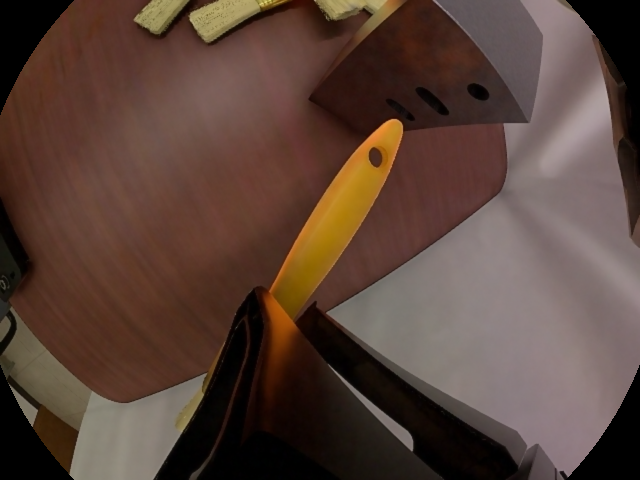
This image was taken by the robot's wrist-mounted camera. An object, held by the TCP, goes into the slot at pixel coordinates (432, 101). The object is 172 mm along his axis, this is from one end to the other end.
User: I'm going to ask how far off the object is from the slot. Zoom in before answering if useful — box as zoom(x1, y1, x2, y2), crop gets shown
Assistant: zoom(250, 20, 490, 260)
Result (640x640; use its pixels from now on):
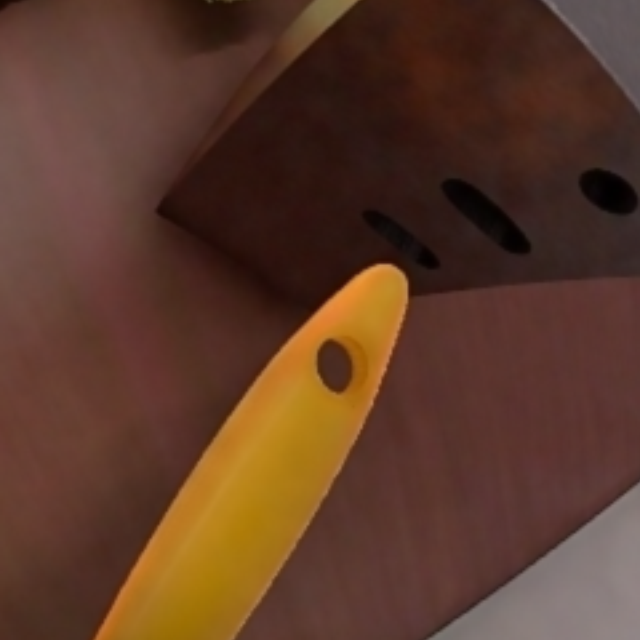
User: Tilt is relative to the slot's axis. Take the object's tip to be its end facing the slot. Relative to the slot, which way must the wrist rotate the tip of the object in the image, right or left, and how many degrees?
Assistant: Left, 3 degrees
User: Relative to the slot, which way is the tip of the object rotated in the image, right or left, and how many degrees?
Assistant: Right, 3 degrees
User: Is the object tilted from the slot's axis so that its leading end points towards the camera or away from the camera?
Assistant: Away
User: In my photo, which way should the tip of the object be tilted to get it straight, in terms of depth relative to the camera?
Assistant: Toward the camera
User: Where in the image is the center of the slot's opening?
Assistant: (487, 217)
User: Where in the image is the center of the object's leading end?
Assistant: (395, 270)
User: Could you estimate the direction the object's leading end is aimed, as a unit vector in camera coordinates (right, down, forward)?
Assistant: [0.53, -0.84, -0.05]
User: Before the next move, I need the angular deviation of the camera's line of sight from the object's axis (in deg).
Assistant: 59°
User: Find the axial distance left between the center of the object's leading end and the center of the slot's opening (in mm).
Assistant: 16.2 mm
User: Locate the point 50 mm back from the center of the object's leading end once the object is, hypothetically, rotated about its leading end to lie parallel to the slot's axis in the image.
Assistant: (219, 588)
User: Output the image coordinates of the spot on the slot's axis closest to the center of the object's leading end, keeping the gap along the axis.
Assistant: (445, 301)
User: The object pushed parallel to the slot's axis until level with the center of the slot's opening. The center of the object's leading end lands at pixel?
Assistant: (439, 187)
